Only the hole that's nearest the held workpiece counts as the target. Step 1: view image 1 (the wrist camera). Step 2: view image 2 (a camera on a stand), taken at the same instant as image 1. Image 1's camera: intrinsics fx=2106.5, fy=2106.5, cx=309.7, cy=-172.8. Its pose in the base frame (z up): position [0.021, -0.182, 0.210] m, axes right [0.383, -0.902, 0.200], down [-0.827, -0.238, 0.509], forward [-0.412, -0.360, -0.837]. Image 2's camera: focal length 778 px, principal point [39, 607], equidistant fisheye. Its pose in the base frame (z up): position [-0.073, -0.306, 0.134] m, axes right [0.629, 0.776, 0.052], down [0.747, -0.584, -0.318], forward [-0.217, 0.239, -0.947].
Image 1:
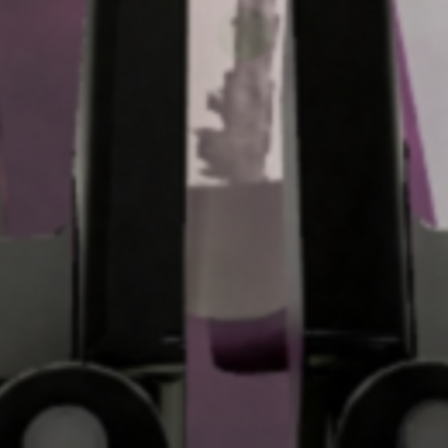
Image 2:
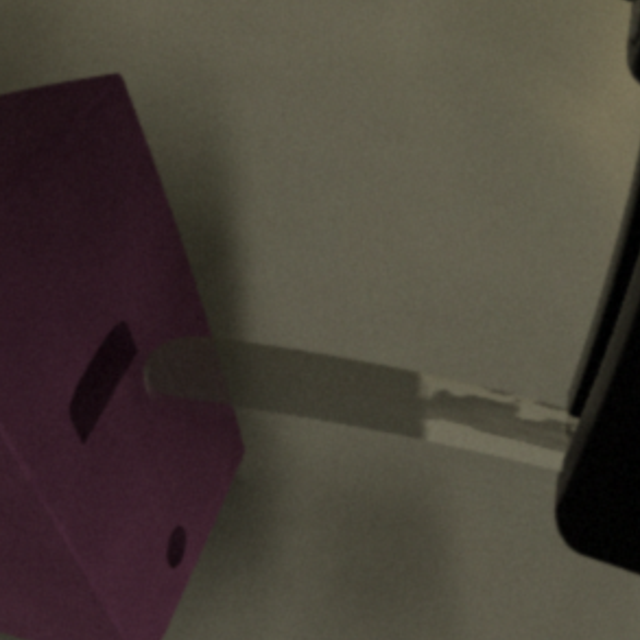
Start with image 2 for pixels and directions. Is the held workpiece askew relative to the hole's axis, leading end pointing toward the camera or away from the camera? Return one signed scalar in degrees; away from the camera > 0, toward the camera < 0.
-3.9

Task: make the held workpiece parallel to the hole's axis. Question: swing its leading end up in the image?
no

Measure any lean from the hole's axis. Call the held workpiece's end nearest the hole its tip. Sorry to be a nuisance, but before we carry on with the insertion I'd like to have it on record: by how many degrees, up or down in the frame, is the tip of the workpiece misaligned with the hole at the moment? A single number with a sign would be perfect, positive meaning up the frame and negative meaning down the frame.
+5.1°

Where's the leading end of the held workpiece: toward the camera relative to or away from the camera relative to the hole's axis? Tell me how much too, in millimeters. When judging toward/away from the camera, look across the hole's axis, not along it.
away, 6 mm

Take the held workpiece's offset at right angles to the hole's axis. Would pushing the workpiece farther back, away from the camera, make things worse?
Yes

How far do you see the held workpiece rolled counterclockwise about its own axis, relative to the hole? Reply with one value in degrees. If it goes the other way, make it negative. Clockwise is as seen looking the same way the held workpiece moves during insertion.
-9.4
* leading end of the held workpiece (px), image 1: [227, 309]
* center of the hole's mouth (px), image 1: [289, 339]
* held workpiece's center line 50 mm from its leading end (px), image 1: [239, 51]
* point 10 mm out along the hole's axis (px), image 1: [294, 309]
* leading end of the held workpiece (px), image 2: [149, 362]
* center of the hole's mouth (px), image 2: [103, 376]
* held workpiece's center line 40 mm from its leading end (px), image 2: [500, 436]
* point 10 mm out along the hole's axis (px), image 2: [185, 382]
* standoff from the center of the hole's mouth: 2 mm
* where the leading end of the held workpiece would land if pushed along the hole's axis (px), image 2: [131, 361]
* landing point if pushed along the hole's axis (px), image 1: [226, 317]
